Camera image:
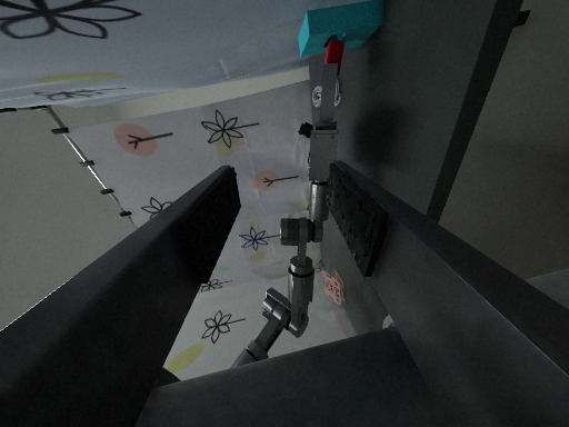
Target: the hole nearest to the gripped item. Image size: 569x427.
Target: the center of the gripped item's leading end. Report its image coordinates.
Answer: (335, 44)

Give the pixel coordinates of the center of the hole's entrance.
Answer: (334, 40)

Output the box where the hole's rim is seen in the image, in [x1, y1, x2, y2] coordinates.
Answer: [322, 32, 346, 47]

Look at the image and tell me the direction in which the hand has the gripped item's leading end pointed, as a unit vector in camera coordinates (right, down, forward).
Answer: [0.08, -0.91, -0.41]

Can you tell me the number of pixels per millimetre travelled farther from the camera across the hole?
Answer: 0.3

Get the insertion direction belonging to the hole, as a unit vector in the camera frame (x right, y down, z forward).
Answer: [-0.18, -0.92, -0.36]

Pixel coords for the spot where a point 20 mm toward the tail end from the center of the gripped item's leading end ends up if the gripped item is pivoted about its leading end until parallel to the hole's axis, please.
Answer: (336, 59)

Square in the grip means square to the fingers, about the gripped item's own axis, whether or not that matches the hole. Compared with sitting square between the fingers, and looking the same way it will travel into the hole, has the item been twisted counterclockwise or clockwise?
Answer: clockwise

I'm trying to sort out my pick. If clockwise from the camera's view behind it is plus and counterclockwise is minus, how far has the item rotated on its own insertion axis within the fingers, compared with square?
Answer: 12.2°

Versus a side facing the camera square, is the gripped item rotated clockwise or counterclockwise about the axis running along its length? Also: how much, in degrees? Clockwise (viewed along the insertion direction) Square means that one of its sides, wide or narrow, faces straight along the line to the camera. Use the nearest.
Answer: Clockwise, 10.0 degrees

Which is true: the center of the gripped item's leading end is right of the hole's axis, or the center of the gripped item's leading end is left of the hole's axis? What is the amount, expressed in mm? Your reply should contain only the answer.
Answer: Right, 1.7 mm

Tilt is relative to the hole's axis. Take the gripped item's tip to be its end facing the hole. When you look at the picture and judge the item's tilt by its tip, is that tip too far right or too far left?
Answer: The tip is too far right.

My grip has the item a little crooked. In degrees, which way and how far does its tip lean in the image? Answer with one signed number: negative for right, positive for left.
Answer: -15.3°

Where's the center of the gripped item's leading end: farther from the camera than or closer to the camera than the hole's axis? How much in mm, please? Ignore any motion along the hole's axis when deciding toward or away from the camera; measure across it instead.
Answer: Unclear from this view: somewhere between 14.0 mm closer and 3.0 mm farther. A closer look or another angle would help.
